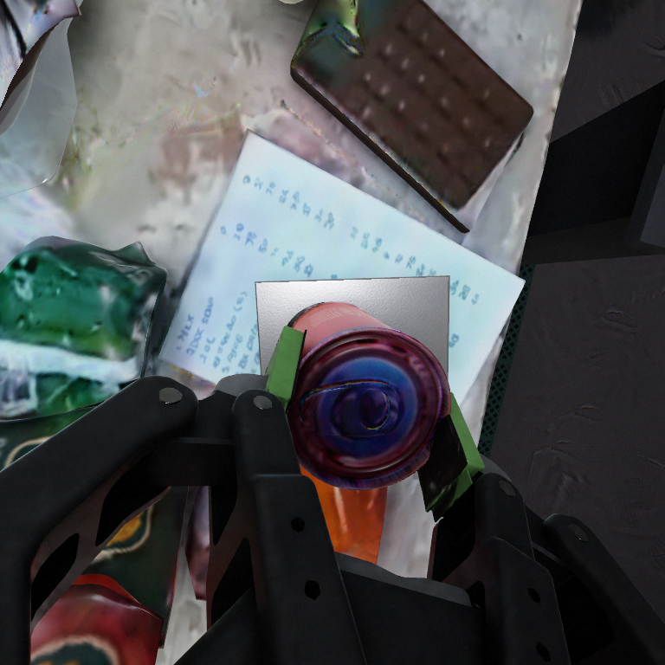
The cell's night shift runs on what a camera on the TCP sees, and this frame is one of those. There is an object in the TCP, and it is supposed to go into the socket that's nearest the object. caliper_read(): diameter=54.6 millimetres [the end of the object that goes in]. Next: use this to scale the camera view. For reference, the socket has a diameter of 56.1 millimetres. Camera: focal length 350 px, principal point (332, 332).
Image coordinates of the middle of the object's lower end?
(335, 350)
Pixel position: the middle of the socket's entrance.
(329, 350)
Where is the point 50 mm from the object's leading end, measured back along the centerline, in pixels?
(350, 377)
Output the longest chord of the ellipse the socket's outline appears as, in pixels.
99 px
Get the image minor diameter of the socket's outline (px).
95 px
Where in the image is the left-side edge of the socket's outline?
(279, 351)
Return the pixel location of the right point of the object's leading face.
(383, 349)
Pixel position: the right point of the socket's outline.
(377, 349)
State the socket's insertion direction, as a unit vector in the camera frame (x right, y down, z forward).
[-0.10, -0.14, 0.98]
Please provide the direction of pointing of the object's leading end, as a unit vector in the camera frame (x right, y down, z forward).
[-0.12, -0.17, 0.98]
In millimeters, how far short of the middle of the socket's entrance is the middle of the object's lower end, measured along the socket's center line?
Can't tell exactly when looking along the axis: probably 0 to 11 mm. A side view would settle it.
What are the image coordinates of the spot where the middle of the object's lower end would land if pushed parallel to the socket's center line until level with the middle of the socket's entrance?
(334, 348)
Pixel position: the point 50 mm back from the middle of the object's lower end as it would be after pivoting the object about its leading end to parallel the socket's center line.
(348, 373)
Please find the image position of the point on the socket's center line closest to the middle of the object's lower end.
(330, 352)
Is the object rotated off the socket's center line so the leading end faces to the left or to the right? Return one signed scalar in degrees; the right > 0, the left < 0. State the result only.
-1
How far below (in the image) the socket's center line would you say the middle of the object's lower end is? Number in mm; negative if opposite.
-1.4
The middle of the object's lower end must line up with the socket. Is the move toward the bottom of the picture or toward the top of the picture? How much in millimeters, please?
Down, 1.4 mm
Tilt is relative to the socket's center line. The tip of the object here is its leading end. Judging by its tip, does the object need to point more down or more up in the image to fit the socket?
down
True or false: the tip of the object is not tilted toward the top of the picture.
False
